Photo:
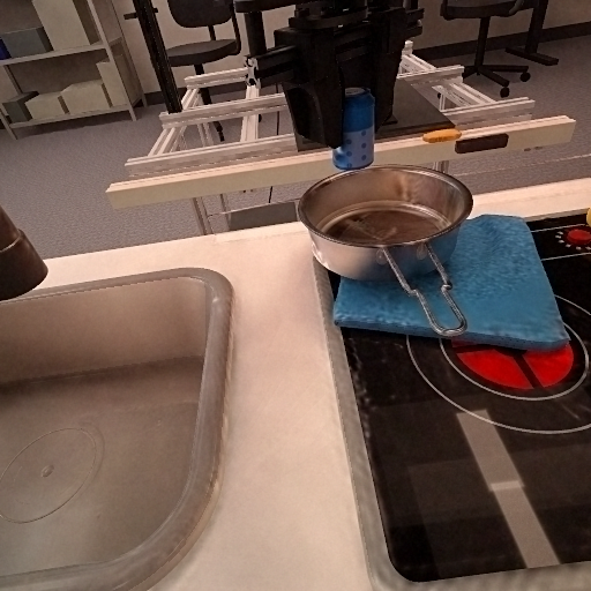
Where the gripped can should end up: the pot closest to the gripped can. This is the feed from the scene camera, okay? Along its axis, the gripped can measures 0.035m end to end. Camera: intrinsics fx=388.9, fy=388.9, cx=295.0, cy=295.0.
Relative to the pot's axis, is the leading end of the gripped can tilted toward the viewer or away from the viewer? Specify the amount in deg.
0.7 deg away
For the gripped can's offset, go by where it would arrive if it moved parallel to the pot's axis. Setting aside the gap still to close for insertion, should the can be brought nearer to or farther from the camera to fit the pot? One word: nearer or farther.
farther
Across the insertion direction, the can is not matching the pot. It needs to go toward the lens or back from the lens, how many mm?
Back from the lens, 8.0 mm.
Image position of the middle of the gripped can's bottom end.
(353, 162)
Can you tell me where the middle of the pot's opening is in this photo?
(380, 198)
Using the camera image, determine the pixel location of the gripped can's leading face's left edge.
(332, 163)
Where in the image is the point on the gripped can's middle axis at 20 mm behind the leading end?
(352, 123)
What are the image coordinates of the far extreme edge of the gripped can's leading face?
(353, 154)
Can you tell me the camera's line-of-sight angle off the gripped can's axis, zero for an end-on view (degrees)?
67.0
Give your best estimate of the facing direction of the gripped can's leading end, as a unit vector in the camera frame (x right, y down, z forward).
[0.12, 0.75, 0.65]
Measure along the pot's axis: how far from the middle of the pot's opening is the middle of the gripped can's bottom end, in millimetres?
26.2 mm
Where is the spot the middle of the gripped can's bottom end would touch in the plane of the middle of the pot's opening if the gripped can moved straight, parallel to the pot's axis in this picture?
(354, 206)
